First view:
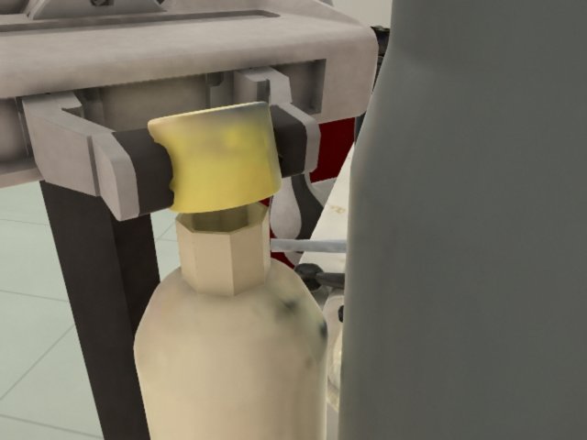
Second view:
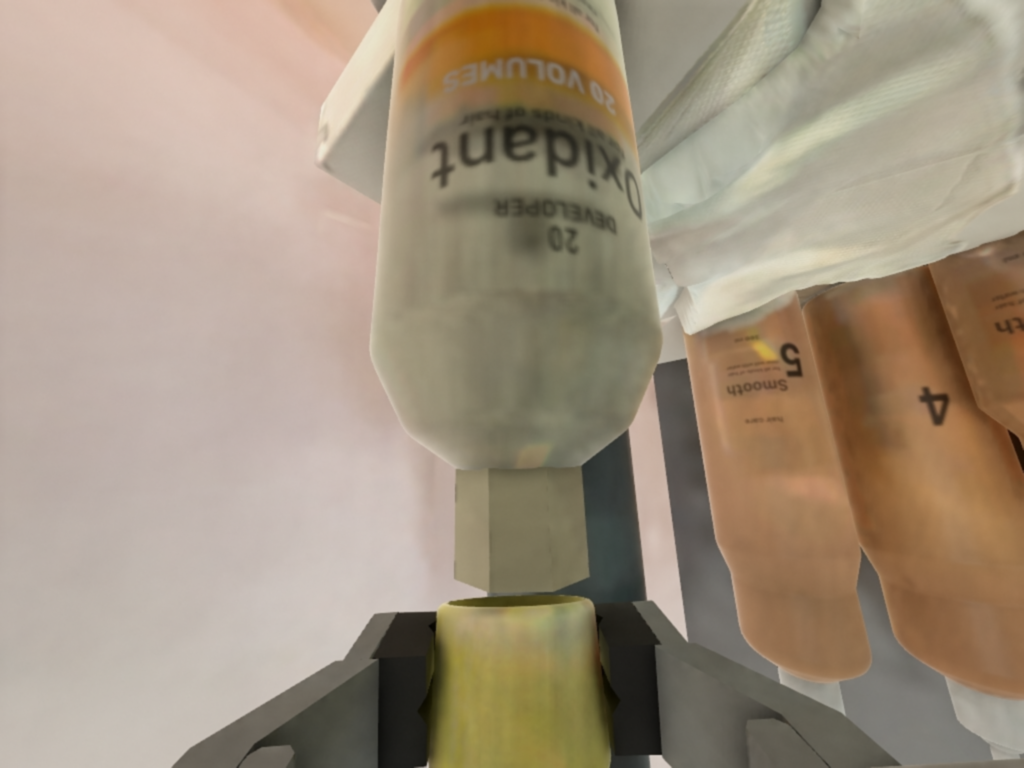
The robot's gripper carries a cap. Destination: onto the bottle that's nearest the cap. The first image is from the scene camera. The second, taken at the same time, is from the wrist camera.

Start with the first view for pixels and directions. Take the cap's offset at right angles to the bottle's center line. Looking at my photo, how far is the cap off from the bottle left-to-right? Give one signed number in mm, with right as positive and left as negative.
+1.1 mm

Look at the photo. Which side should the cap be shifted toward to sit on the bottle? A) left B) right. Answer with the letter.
A

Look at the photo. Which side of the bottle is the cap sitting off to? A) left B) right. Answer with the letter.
B

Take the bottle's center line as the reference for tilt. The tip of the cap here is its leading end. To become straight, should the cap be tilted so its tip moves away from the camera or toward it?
It should be tilted so its tip moves away from the camera.

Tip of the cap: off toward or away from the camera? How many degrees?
Toward, 14°

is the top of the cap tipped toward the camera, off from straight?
no

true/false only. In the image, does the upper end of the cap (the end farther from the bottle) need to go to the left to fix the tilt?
false

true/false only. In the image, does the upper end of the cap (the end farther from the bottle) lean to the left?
true

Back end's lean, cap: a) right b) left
b

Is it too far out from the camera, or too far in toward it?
Too far in toward the camera, 5.5 mm.

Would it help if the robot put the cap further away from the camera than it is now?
Yes

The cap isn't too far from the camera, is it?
No, it isn't.
